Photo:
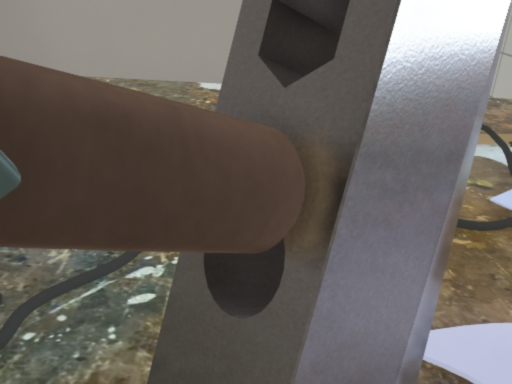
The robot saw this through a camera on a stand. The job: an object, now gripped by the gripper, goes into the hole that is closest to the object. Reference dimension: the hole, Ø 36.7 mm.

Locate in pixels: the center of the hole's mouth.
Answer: (240, 255)
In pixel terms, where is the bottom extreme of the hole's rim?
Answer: (233, 317)
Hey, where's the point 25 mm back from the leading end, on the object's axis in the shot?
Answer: (191, 180)
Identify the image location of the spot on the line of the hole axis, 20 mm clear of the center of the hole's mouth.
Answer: (185, 252)
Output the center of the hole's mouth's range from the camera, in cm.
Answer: 14.7 cm
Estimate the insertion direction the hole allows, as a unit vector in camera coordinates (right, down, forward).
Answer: [0.73, 0.13, 0.67]
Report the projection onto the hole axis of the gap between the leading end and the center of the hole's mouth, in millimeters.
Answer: 5
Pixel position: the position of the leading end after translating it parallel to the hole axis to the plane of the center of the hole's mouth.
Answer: (276, 192)
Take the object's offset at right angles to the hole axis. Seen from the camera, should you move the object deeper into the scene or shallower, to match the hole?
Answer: Deeper
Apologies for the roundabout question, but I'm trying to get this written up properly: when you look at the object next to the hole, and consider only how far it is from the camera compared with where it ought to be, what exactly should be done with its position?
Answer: Move it farther from the camera
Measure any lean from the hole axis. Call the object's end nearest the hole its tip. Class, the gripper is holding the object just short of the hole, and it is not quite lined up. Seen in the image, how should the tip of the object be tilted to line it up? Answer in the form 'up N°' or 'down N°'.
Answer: down 2°
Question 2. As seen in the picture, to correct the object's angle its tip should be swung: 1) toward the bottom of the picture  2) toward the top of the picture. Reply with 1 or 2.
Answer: 1
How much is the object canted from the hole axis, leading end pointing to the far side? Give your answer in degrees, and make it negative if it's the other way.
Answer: 1
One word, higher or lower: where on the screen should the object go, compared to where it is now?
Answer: lower
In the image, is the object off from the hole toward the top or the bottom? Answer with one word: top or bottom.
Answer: top
